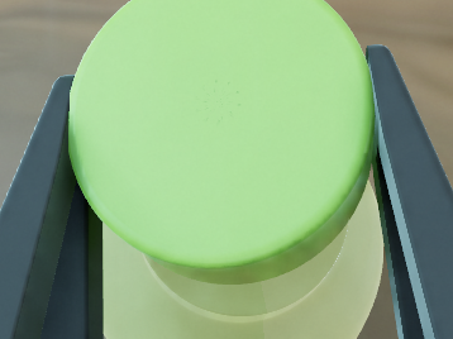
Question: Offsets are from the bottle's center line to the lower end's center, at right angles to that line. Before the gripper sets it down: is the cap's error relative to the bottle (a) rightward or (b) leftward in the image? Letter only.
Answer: b
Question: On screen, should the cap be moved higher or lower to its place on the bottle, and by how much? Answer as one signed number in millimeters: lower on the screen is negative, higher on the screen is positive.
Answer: -6.6 mm
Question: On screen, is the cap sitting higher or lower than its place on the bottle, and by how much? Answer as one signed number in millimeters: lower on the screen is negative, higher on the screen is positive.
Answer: +6.6 mm
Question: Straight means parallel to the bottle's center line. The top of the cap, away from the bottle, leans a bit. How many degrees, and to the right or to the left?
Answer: 10° to the left
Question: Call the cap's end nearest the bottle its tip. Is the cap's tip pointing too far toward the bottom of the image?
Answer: No
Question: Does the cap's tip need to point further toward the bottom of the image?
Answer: Yes
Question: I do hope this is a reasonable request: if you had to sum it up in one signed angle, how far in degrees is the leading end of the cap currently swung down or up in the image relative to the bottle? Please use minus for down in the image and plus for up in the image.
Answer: +2°
